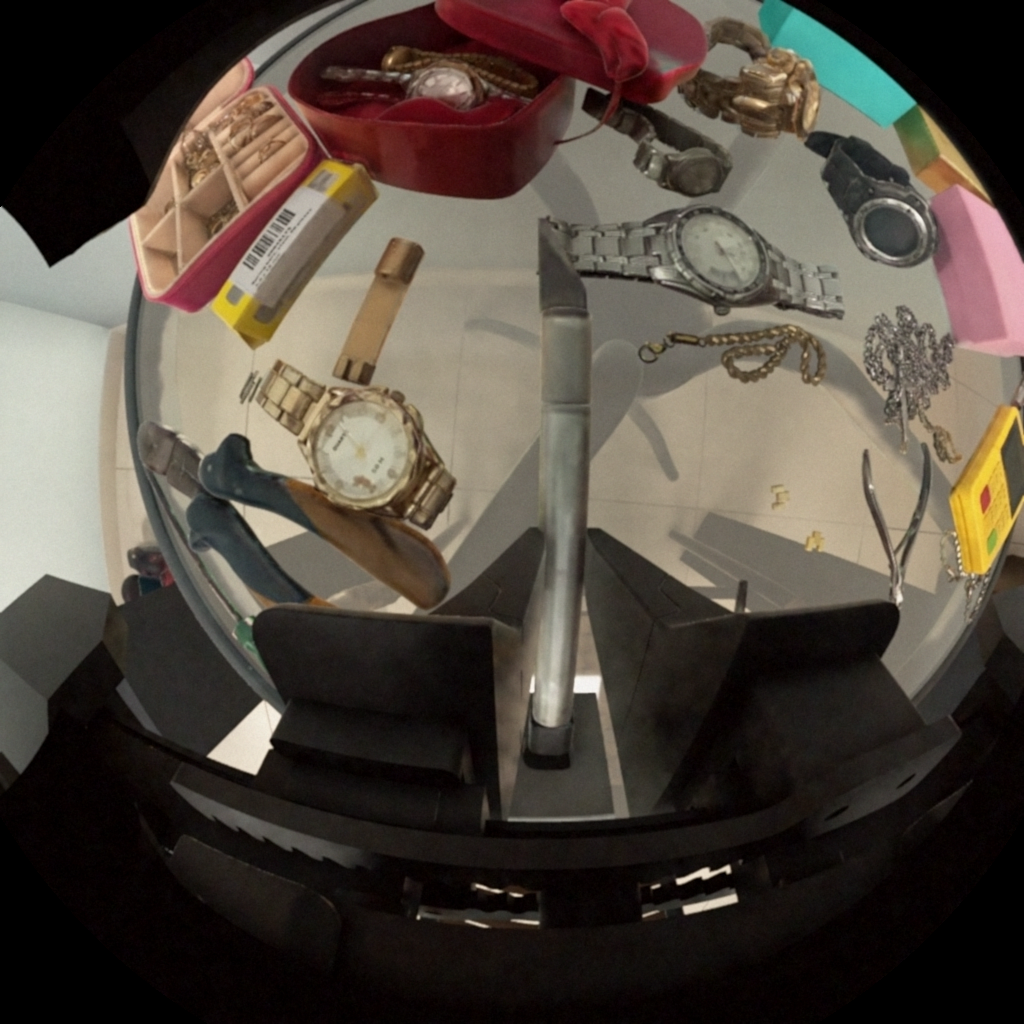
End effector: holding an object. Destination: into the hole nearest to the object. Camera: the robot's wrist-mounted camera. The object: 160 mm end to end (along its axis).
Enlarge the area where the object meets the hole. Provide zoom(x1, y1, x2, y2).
zoom(450, 630, 650, 830)
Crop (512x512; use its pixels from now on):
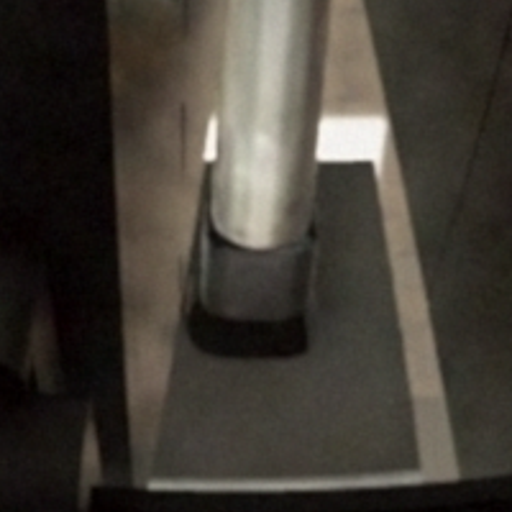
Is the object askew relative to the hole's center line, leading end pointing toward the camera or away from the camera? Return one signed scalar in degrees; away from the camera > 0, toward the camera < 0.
-10
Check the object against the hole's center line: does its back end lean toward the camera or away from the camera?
Away
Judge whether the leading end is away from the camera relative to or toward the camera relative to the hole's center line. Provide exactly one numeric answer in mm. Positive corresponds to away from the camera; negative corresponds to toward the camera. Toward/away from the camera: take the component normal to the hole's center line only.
2
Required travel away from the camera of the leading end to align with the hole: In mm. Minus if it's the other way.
-2
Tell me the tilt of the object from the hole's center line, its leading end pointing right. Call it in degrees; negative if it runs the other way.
3
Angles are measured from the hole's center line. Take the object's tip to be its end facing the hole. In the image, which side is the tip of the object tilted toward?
Right
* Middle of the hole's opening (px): (252, 307)
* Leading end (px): (255, 289)
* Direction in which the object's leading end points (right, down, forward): [0.00, 0.97, 0.25]
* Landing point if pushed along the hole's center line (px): (254, 295)
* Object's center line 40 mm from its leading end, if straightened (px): (287, 96)
